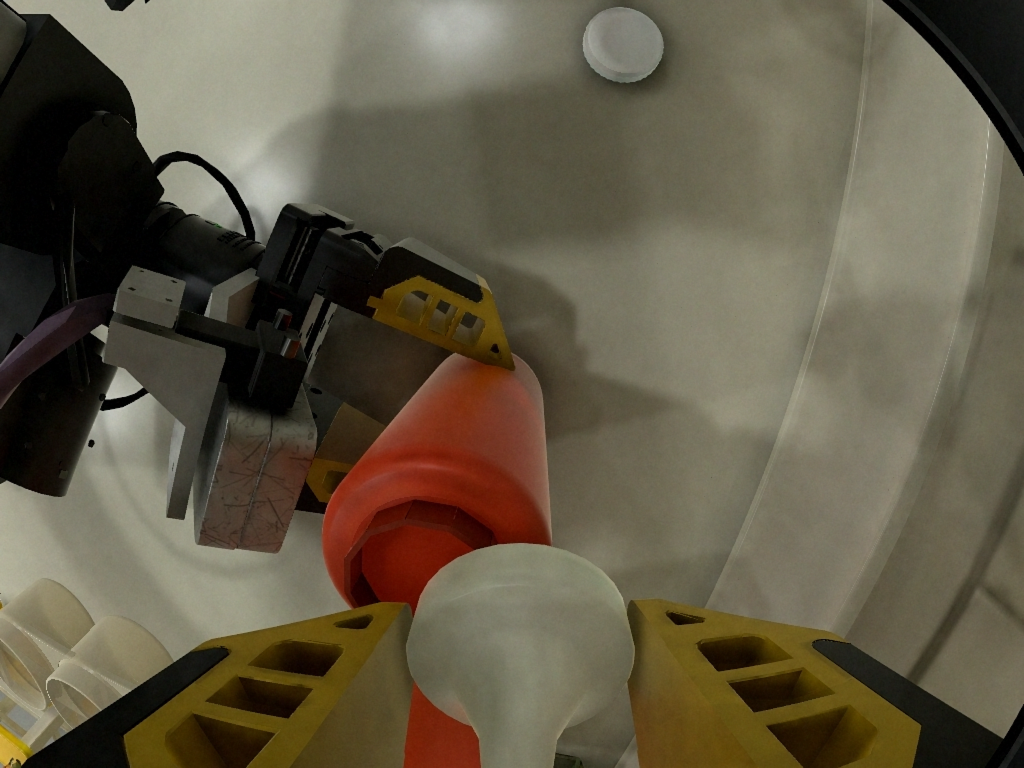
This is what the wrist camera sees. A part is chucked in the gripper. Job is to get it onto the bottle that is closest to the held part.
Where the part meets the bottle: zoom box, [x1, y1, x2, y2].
[140, 138, 770, 768]
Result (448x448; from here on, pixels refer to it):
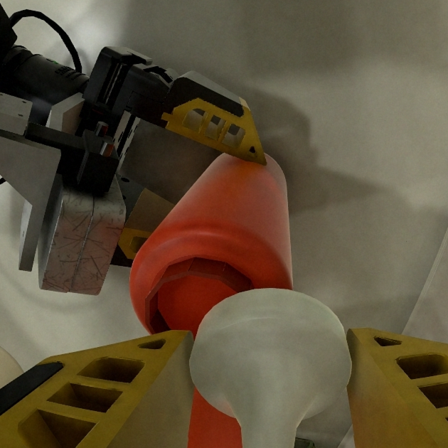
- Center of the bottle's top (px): (200, 323)
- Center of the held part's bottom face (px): (271, 347)
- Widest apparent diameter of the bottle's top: 118 px
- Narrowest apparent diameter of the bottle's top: 91 px
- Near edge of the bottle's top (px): (206, 272)
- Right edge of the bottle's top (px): (259, 333)
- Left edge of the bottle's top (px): (143, 310)
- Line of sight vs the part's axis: 41 degrees
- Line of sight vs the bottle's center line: 38 degrees
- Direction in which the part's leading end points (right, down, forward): [0.03, -0.26, 0.97]
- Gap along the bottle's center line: 7.4 mm
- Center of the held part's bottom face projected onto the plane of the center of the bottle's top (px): (271, 331)
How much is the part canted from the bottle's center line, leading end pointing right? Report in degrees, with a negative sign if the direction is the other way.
0
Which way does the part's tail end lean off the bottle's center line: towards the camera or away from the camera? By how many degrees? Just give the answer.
Away, 1 degree
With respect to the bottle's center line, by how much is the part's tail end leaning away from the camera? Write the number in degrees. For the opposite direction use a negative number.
1
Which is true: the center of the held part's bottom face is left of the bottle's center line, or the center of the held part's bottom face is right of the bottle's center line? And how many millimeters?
Right, 20.4 mm
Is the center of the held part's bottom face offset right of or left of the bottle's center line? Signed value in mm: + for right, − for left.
20.4
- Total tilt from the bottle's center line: 1 degree
